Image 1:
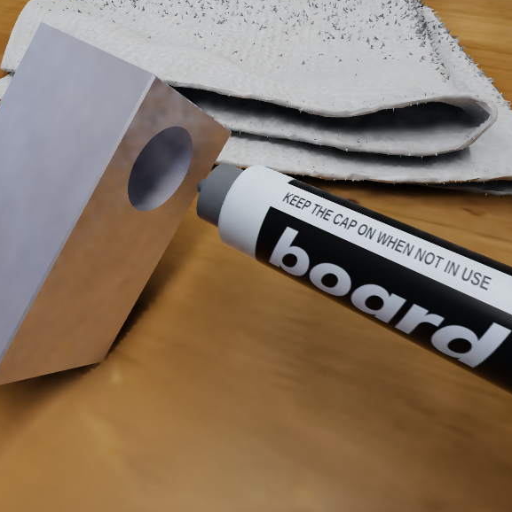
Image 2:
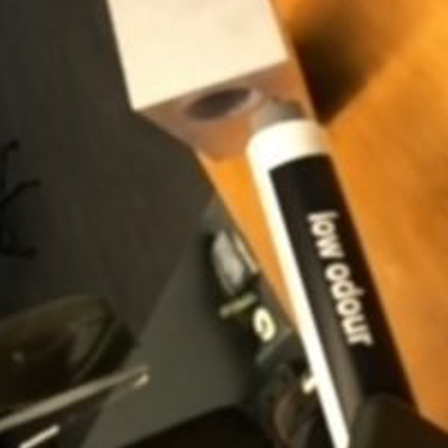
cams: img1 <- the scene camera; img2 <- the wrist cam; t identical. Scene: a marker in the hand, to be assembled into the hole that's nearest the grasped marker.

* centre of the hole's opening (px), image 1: (161, 169)
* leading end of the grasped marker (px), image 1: (198, 184)
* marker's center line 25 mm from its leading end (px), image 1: (304, 233)
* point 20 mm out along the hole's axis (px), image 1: (241, 219)
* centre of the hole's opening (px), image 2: (223, 104)
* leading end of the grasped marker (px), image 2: (272, 98)
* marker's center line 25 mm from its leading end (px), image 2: (302, 192)
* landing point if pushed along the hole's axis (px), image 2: (269, 88)
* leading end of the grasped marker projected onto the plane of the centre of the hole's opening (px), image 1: (189, 178)
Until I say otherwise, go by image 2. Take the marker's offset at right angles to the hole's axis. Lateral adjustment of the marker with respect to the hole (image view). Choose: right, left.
Left
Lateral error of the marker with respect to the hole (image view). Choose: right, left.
Right
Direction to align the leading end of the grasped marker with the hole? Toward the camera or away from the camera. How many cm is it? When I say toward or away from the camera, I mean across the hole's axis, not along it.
away, 0.22 cm
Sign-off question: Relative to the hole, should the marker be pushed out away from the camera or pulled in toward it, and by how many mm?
Out away from the camera, 2.2 mm
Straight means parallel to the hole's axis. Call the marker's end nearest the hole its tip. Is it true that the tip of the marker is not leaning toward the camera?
Yes
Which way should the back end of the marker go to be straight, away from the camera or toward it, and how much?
Away from the camera, 6 degrees.
